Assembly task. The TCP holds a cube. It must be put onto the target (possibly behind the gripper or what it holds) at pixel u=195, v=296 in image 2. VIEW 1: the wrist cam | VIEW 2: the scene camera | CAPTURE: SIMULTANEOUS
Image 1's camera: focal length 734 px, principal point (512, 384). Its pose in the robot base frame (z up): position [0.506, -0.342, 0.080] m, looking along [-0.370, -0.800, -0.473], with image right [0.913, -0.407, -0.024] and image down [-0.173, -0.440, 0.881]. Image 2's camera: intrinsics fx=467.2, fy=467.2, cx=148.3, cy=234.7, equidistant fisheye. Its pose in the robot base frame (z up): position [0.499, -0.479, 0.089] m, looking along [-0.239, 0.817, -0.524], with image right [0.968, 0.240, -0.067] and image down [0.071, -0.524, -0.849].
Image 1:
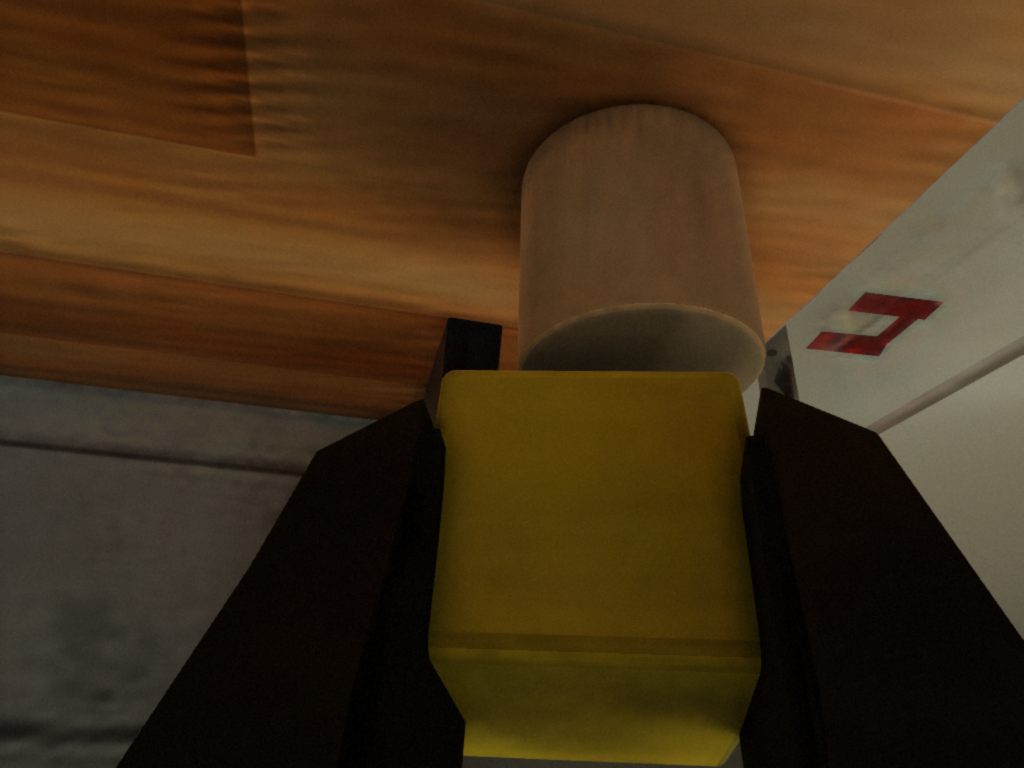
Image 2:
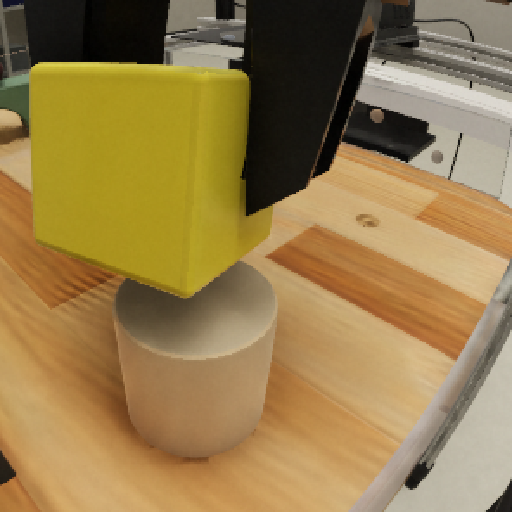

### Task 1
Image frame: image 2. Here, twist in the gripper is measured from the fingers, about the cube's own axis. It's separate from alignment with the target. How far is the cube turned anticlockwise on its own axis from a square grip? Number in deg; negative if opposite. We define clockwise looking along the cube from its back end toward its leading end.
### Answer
-5

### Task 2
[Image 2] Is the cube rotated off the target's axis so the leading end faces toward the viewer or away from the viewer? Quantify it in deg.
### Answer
11 degrees toward

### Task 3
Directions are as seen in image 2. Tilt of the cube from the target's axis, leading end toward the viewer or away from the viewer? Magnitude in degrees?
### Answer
11 degrees toward

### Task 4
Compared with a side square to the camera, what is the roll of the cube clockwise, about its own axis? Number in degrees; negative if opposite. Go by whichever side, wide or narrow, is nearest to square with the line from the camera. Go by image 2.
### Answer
33

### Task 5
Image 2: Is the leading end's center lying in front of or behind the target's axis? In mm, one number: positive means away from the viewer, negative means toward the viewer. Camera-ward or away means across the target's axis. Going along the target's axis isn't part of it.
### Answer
3.0

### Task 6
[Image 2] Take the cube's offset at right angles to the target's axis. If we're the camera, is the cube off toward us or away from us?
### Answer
away from us

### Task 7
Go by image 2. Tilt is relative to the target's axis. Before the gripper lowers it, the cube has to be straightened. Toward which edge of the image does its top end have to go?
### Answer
Left
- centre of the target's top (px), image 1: (639, 375)
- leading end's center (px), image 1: (584, 452)
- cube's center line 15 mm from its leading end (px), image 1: (586, 575)
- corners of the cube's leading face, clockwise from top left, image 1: (441, 363), (740, 365), (696, 521), (469, 517)
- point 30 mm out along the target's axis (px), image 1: (656, 642)
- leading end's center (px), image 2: (157, 242)
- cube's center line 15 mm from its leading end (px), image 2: (162, 153)
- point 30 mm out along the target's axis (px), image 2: (191, 128)
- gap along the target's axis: 9.4 mm
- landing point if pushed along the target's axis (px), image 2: (160, 287)
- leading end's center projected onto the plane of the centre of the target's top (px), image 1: (582, 379)
